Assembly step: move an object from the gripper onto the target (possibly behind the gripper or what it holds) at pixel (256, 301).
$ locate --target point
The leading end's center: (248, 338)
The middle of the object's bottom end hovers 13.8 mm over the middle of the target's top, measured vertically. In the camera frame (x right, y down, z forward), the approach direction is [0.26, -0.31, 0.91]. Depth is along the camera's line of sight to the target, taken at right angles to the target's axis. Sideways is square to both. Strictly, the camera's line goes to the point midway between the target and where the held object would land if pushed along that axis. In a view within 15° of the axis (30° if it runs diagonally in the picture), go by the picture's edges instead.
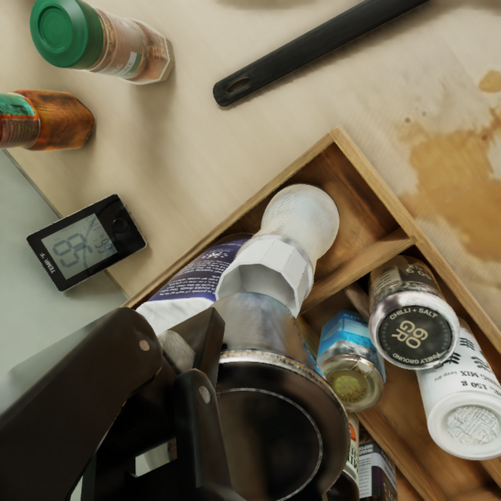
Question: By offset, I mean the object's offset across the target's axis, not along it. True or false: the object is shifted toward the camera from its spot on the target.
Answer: False
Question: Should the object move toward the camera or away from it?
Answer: toward
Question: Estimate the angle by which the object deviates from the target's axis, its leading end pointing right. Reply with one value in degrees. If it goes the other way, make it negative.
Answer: -13
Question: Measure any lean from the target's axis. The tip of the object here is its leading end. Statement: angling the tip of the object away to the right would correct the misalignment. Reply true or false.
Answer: true
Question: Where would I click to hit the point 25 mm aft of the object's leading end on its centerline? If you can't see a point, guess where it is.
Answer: (247, 373)
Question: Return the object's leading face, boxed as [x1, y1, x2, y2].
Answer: [195, 291, 300, 382]
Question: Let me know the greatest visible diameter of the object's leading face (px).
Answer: 105
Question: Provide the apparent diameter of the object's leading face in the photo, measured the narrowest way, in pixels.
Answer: 90
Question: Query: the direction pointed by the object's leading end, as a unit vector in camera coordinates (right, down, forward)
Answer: [0.01, -0.33, 0.94]
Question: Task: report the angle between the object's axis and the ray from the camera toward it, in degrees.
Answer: 32
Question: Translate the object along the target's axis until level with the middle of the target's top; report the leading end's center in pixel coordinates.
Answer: (255, 324)
